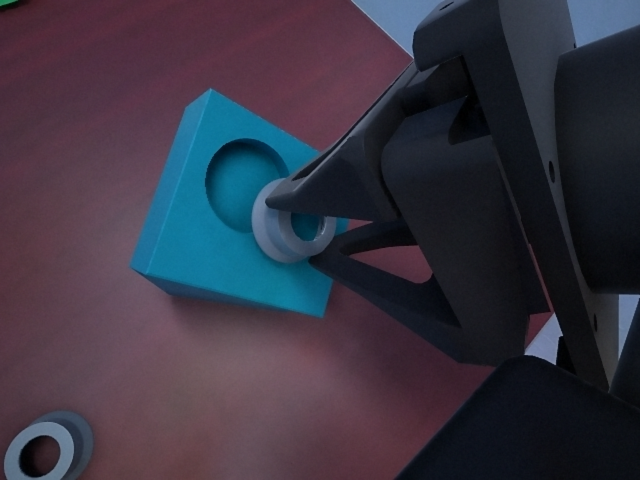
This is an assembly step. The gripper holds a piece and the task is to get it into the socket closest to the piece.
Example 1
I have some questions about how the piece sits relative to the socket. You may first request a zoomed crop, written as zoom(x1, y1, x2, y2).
zoom(150, 90, 400, 340)
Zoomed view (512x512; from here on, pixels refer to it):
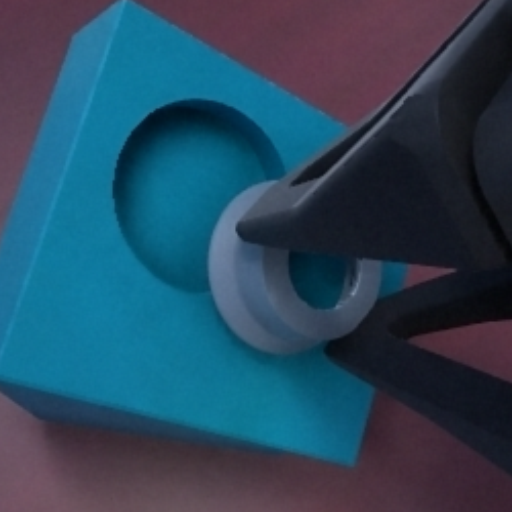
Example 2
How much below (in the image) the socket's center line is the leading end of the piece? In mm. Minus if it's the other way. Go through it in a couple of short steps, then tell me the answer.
Leading end at (284, 267), socket at (208, 197)
Gap along the axis ≈ 3.2 mm
Pushed straight in, it lands at (276, 267)
Its miss has a component of 75.1 px toward the bottom of the picture
Scale that way ≈ 4.64 px/mm
Offset = 75.1 / 4.64 = 16.2 mm
=> +16.2
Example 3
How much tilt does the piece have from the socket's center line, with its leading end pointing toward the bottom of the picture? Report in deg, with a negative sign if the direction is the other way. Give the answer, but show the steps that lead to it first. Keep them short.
Leading end at (284, 267)
10 mm back along its center line: (311, 265)
If it were straight, that would be at (309, 267)
The difference has a component of 1.6 px toward the top of the picture
At about 4.76 px/mm, that's 1.6 / 4.76 = 0.3 mm
Its rear end leans asin(0.3 / 10) = 2° that way, so its leading end points toward the bottom of the picture
=> +2
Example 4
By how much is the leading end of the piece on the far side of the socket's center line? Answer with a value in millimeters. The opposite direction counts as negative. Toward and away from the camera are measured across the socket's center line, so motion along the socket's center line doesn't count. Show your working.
Leading end at (284, 267), socket at (208, 197)
Gap along the axis ≈ 3.2 mm
Pushed straight in, it lands at (276, 267)
Its miss has a component of 61.0 px to the far side
Scale that way ≈ 4.05 px/mm
Offset = 61.0 / 4.05 = 15.1 mm
=> +15.1
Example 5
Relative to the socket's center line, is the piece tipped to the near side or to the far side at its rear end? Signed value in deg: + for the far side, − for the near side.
+2
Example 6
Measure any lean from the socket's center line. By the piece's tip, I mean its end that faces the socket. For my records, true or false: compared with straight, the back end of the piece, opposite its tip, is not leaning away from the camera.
False
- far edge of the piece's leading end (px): (350, 260)
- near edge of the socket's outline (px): (113, 202)
